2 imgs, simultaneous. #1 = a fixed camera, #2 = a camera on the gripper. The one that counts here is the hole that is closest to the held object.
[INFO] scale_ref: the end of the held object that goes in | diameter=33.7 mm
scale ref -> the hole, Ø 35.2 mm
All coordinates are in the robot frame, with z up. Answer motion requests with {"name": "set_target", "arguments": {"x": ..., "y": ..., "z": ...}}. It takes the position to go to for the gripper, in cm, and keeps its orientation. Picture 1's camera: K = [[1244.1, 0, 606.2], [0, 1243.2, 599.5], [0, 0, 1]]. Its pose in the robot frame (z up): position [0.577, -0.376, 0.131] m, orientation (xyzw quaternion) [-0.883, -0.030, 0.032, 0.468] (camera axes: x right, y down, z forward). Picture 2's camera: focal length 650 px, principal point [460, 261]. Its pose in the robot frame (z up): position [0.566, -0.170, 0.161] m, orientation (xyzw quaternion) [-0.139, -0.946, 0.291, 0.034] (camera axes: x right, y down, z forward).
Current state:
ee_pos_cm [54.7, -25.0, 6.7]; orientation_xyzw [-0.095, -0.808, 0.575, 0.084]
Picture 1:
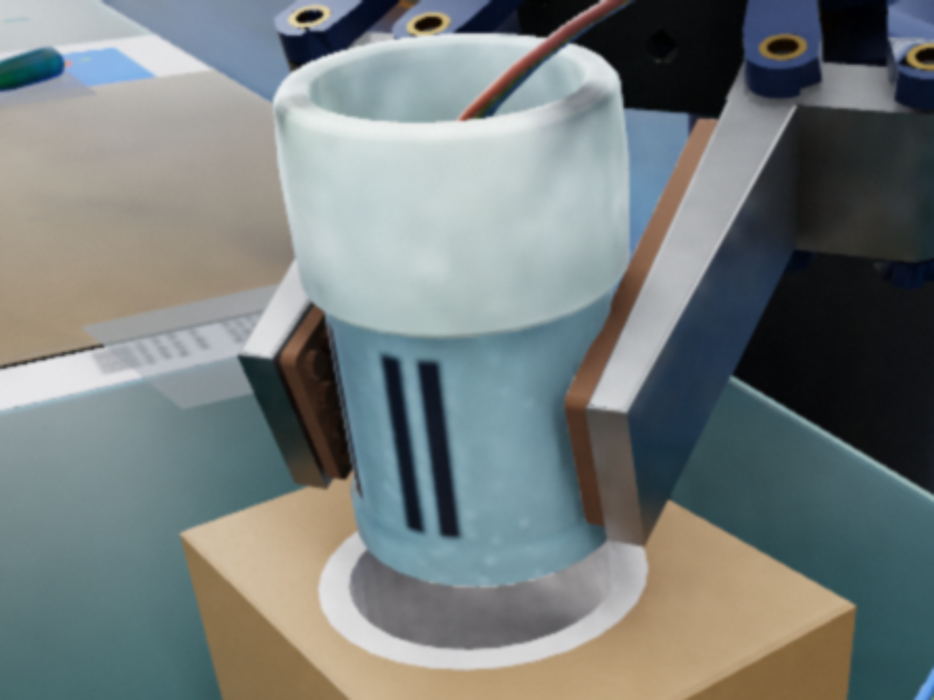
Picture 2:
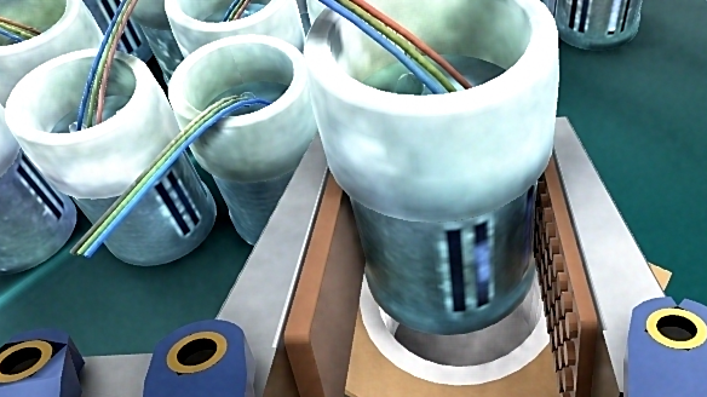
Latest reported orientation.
[-0.095, -0.808, 0.575, 0.084]
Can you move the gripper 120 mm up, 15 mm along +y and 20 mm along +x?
{"name": "set_target", "arguments": {"x": 56.7, "y": -23.5, "z": 18.7}}
